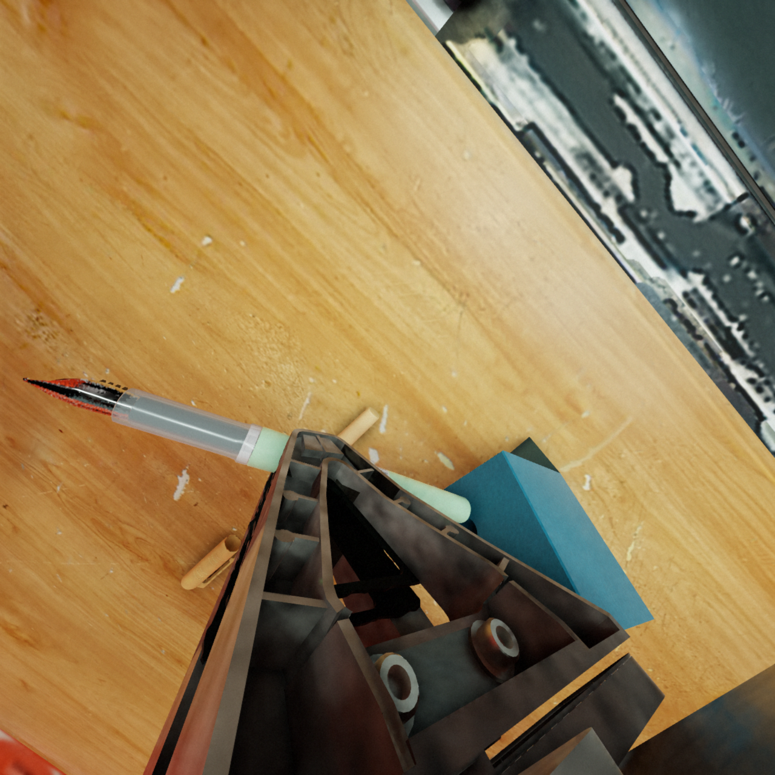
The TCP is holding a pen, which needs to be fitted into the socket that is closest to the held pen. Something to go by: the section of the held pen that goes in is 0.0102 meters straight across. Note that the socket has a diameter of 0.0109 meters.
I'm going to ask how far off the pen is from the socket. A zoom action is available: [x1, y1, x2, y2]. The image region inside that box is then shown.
[370, 460, 510, 600]
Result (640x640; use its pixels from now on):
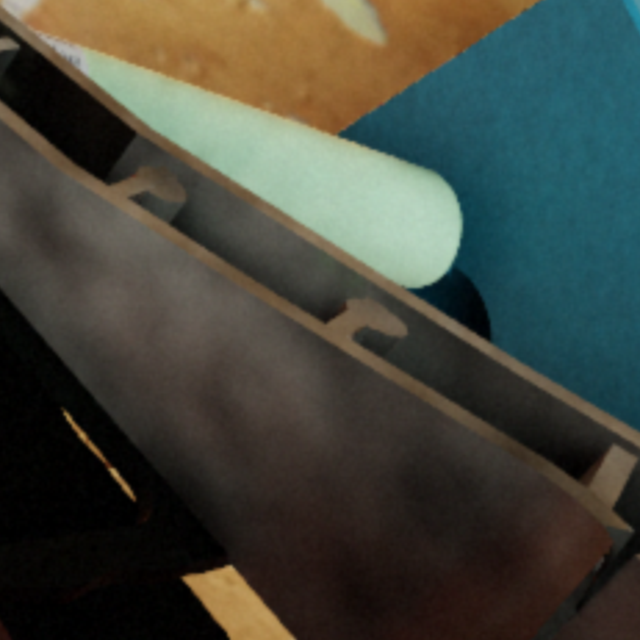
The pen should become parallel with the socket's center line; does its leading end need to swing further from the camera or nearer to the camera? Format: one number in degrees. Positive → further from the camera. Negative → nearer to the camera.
+12.4
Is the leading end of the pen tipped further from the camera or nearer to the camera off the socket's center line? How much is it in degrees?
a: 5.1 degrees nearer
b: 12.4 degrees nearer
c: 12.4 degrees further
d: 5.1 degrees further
b
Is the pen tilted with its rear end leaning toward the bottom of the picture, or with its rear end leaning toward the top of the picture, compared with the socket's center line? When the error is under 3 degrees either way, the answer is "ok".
up
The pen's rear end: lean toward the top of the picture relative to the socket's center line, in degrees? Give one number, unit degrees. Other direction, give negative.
+6.3
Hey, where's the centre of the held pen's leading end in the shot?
[427, 230]
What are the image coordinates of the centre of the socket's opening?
[434, 331]
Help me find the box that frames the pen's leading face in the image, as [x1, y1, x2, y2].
[390, 172, 467, 291]
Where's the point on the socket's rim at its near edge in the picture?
[491, 341]
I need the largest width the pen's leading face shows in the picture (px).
120
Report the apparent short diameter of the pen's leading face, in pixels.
77
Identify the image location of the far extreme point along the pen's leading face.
[390, 228]
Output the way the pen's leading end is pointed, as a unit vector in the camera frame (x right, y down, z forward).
[0.86, 0.38, 0.35]
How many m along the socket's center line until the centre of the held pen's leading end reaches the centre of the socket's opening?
0.0021 m
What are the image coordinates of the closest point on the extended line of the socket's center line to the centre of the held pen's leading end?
[418, 330]
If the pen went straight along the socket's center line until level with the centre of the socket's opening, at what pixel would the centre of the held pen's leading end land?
[443, 233]
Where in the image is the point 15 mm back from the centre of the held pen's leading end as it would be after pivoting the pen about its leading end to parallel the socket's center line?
[307, 210]
